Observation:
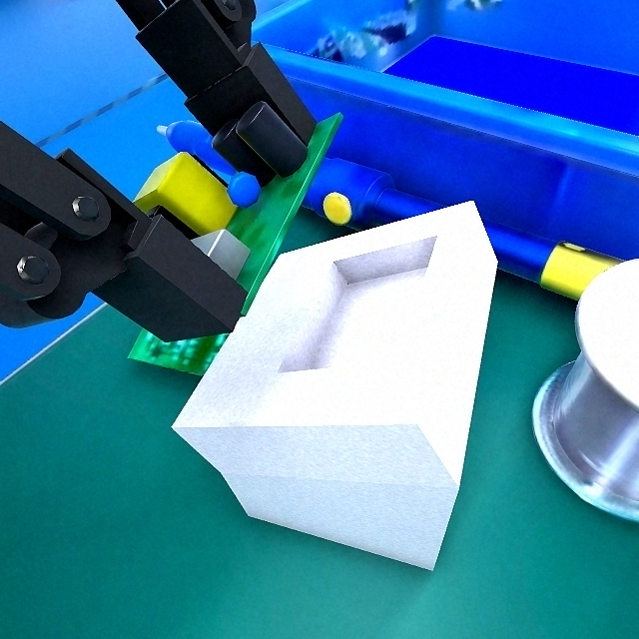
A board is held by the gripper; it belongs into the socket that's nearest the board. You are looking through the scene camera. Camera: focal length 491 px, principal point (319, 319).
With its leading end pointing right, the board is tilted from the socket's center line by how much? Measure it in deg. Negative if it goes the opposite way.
13
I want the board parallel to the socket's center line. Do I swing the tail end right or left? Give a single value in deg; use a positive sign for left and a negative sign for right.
-13
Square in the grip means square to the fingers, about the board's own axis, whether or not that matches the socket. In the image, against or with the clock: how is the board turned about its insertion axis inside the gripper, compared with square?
with the clock
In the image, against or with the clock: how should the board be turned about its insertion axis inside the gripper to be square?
against the clock
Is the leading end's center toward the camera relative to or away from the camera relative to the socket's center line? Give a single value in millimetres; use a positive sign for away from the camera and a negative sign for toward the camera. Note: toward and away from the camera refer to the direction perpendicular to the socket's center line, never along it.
-18
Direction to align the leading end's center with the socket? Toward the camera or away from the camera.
away
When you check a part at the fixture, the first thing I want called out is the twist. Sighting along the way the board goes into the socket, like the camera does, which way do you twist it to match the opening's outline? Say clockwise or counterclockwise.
counterclockwise
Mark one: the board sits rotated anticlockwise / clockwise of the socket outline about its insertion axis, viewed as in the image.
clockwise
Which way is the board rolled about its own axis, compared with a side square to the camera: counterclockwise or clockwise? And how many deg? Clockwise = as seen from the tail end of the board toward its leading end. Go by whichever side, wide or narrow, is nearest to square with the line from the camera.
counterclockwise, 31 deg
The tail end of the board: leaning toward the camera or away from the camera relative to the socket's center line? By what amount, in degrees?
toward, 4 deg
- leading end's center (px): (245, 225)
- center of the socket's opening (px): (360, 301)
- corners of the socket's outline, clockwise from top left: (333, 261), (437, 235), (398, 361), (276, 373)
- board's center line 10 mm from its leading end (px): (208, 193)
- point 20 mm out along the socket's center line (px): (326, 247)
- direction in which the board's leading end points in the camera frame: [0.64, 0.53, 0.55]
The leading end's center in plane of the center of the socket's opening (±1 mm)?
no
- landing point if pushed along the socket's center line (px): (340, 359)
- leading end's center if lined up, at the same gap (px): (280, 173)
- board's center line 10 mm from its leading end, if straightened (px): (216, 185)
